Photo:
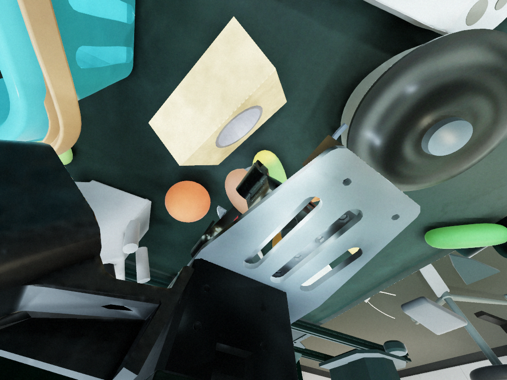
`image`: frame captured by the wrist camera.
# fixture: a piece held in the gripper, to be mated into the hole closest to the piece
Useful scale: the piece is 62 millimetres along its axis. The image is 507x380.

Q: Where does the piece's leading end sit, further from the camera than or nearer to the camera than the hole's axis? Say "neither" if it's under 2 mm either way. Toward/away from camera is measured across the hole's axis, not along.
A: Further
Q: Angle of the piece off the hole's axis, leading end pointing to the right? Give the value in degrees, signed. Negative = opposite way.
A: -12
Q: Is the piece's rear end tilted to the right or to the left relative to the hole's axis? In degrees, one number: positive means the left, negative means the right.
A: -12
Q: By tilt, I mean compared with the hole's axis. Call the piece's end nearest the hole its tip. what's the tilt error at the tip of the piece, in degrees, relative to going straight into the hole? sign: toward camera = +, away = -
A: -3°
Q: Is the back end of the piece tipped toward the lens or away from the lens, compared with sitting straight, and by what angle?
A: Toward the lens, 3°
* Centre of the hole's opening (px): (239, 128)
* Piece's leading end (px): (228, 174)
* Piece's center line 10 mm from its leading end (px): (236, 180)
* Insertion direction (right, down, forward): [-0.60, -0.80, 0.06]
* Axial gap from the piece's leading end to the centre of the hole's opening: 21 mm
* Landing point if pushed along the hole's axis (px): (216, 157)
